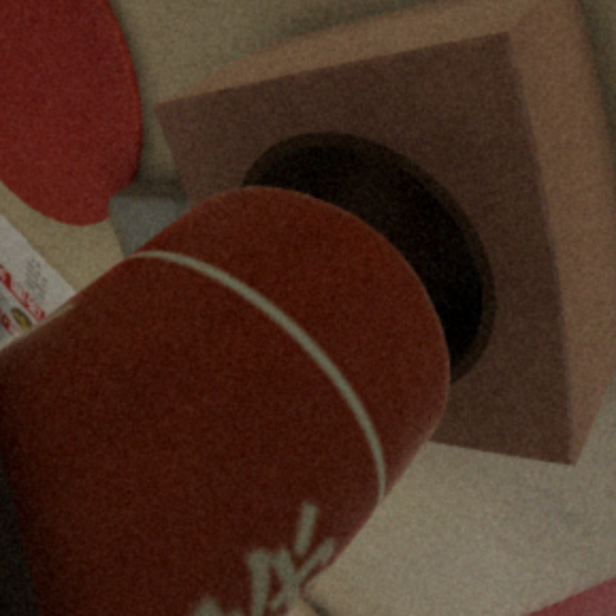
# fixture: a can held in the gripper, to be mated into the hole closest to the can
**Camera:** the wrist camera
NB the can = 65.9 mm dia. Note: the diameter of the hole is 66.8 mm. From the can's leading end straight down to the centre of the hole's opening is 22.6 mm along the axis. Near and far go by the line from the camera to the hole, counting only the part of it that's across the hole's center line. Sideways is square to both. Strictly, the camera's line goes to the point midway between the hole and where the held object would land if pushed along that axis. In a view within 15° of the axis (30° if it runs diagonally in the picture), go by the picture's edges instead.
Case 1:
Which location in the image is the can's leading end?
(329, 303)
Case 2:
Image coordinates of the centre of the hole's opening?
(354, 274)
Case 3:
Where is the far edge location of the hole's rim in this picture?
(295, 334)
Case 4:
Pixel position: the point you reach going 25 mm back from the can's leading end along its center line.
(254, 380)
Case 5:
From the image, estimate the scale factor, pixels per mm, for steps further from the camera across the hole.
2.9
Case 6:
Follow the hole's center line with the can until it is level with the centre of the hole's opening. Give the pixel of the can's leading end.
(381, 249)
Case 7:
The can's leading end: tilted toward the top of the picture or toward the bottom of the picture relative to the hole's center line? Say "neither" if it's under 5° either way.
neither
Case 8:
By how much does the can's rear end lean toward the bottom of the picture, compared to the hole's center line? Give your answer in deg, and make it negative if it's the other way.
1
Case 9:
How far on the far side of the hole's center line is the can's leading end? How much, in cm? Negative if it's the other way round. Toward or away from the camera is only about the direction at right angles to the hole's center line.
-1.22
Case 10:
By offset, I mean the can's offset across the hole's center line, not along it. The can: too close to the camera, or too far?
Too close
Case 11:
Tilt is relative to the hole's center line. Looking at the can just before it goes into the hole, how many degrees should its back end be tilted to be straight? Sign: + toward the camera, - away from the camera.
+4°
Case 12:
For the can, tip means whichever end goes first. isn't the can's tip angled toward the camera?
yes
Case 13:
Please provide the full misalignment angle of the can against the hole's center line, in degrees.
4
